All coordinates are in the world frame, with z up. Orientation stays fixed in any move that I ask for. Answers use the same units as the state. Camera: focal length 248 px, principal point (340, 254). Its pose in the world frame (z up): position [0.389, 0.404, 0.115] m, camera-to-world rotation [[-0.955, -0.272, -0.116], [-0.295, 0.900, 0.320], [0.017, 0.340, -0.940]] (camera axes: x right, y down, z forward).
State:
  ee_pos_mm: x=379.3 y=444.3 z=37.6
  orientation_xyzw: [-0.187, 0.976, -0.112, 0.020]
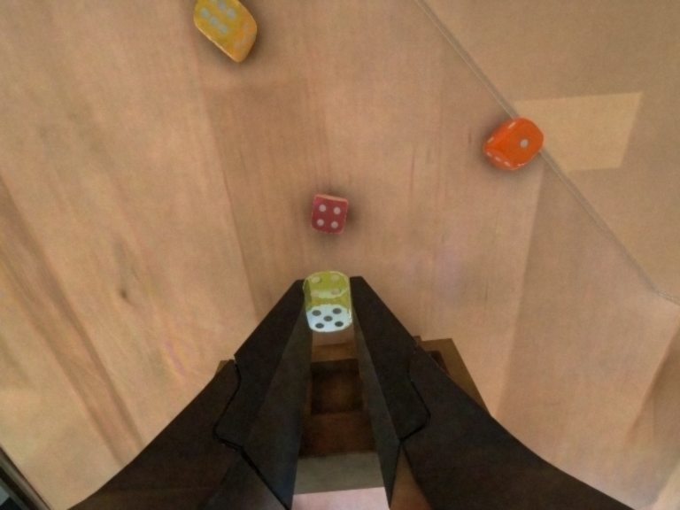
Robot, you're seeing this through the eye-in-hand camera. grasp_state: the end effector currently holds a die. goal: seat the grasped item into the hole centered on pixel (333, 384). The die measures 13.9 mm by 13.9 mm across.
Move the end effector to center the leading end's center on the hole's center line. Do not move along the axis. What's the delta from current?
x=0.2 y=3.1 z=12.3
